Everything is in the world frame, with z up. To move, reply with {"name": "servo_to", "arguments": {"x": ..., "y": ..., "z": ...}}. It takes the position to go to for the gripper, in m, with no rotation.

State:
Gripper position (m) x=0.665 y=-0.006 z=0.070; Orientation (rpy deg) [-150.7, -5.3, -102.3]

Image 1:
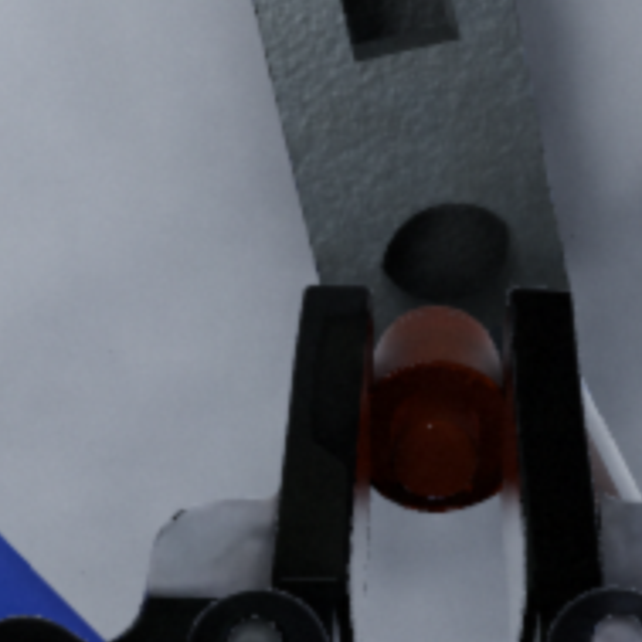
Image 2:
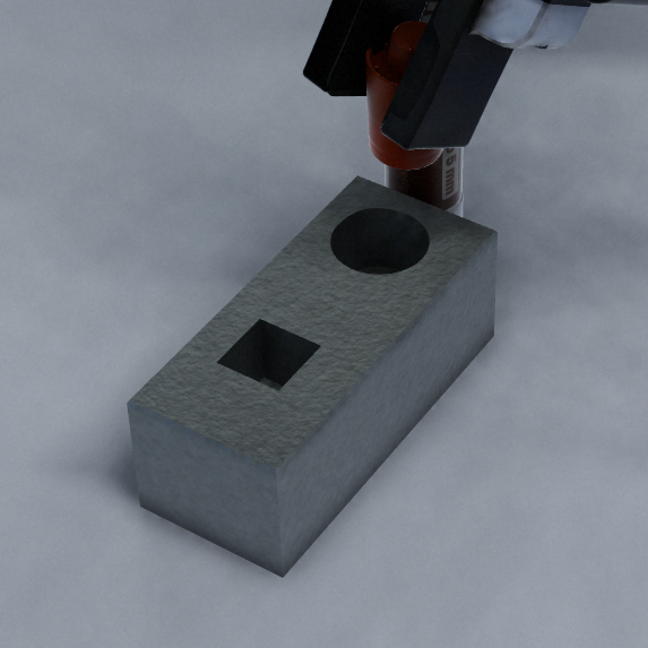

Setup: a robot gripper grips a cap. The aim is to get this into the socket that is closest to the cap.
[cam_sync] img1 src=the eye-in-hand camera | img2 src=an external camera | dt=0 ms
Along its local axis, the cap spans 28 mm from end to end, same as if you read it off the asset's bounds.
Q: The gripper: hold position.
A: {"name": "servo_to", "arguments": {"x": 0.665, "y": -0.006, "z": 0.070}}
